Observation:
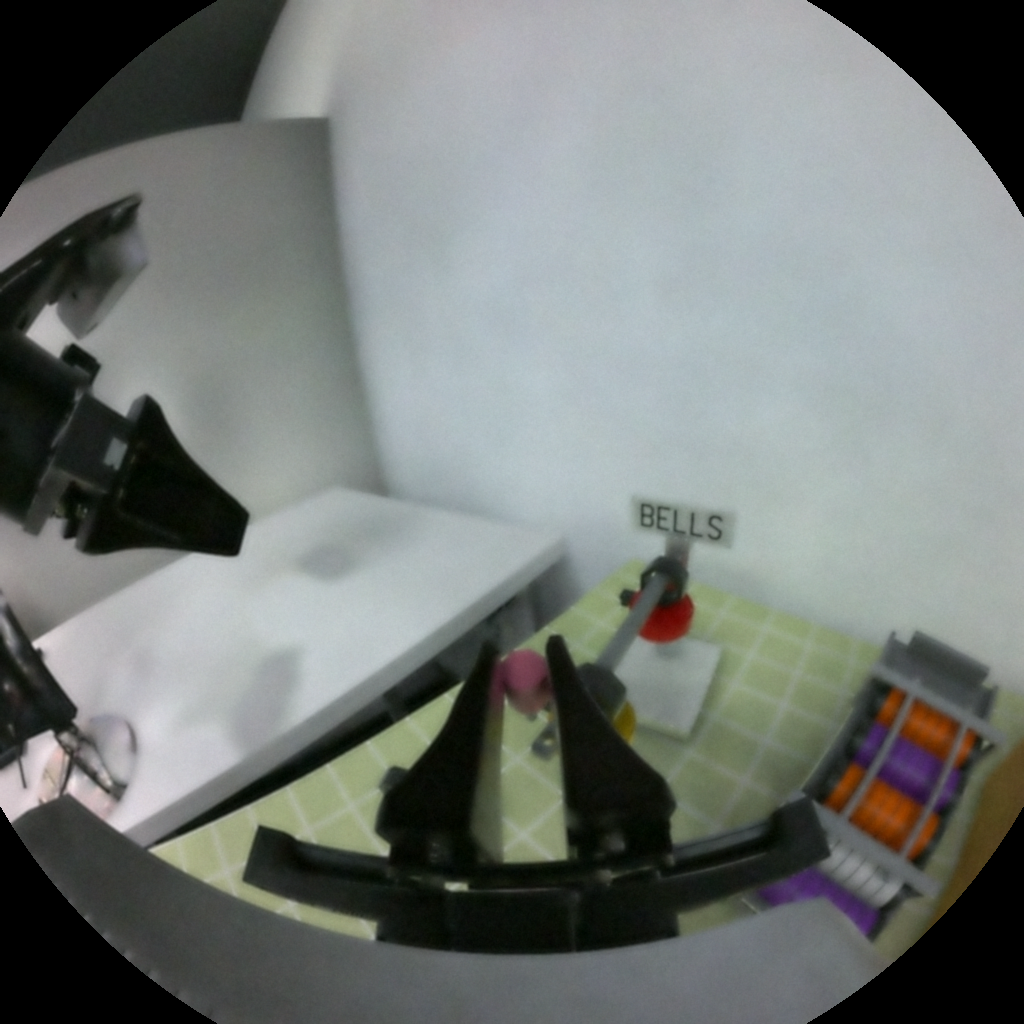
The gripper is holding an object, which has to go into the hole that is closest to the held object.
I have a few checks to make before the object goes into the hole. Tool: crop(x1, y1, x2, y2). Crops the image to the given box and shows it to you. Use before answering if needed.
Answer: crop(480, 650, 610, 780)
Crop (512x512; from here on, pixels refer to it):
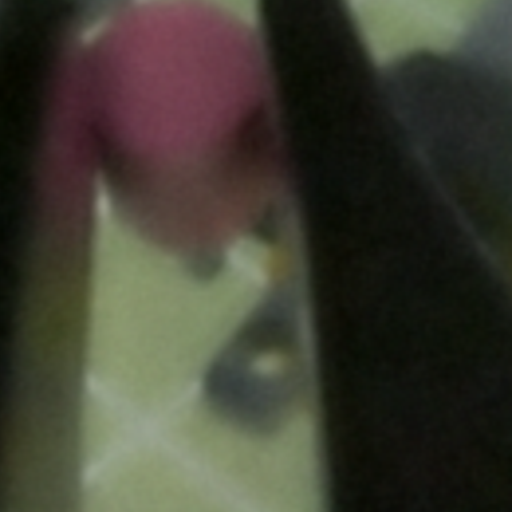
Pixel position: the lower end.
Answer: (206, 275)
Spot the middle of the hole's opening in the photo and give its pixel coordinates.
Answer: (270, 346)
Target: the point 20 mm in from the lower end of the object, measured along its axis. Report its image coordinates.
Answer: (193, 204)
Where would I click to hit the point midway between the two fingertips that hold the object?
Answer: (172, 15)
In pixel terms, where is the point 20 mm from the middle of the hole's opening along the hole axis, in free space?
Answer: (256, 238)
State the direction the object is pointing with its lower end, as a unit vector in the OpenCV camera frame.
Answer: [0.10, 0.77, 0.63]
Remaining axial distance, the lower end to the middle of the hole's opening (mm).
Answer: 2.7 mm
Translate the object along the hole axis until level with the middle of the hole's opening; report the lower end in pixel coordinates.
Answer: (208, 289)
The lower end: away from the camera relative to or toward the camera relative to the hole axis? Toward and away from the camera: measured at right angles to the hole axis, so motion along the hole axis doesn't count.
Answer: Away
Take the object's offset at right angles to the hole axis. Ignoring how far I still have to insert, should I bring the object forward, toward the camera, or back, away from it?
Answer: I should bring it forward.
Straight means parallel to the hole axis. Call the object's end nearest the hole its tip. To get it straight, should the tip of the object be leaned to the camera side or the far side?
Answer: Lean it 15° to the camera side.
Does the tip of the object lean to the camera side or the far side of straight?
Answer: It leans to the far side, by 15°.
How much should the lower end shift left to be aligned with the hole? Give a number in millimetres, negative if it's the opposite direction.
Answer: -5.6
